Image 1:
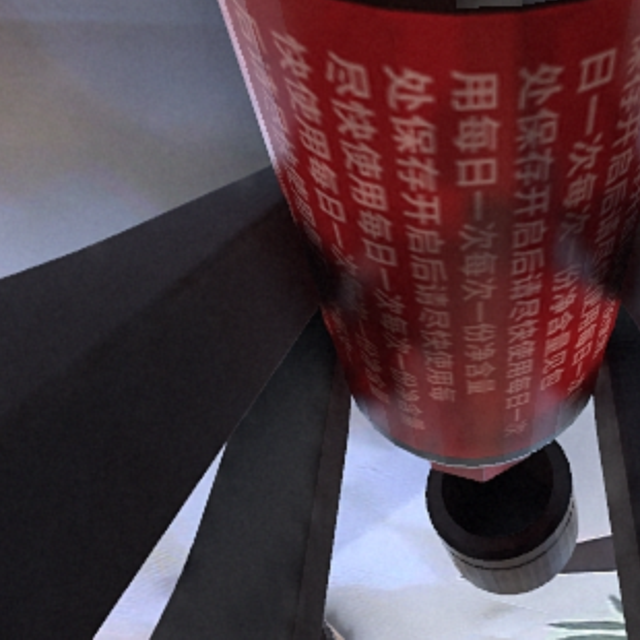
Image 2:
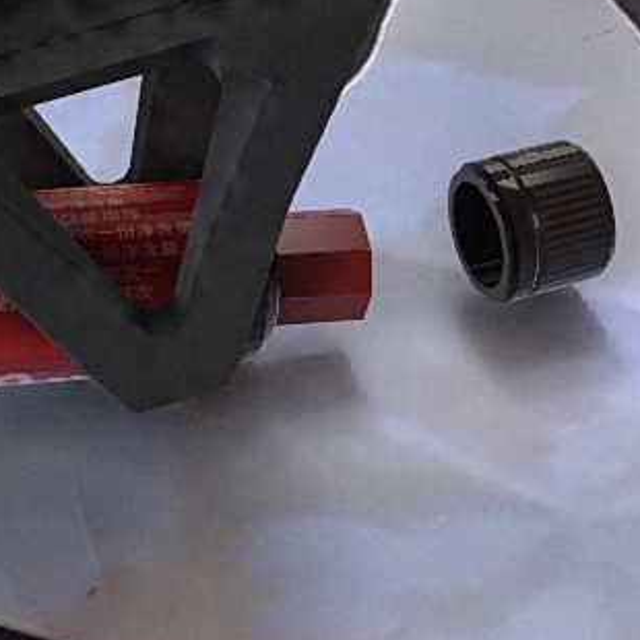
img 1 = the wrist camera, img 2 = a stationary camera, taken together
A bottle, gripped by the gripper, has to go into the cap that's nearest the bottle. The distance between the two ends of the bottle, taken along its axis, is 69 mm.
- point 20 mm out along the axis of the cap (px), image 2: [344, 269]
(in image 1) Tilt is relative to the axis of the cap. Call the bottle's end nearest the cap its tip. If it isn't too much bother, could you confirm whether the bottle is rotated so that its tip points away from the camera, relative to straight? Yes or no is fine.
Yes
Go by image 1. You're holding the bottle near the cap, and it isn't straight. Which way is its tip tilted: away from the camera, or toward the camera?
away
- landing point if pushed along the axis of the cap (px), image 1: [498, 483]
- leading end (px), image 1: [476, 415]
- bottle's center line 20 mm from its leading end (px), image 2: [212, 274]
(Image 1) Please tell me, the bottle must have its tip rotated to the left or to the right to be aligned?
To the right.
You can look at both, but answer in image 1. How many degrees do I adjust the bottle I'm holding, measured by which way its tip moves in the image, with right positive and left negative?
7°
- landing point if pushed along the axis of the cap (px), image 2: [477, 232]
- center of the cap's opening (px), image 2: [478, 234]
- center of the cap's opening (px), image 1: [497, 480]
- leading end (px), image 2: [356, 263]
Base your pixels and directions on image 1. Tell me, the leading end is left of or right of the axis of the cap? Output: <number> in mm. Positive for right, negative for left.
0
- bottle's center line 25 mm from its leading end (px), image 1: [473, 301]
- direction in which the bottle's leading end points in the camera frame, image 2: [0.97, -0.06, 0.24]
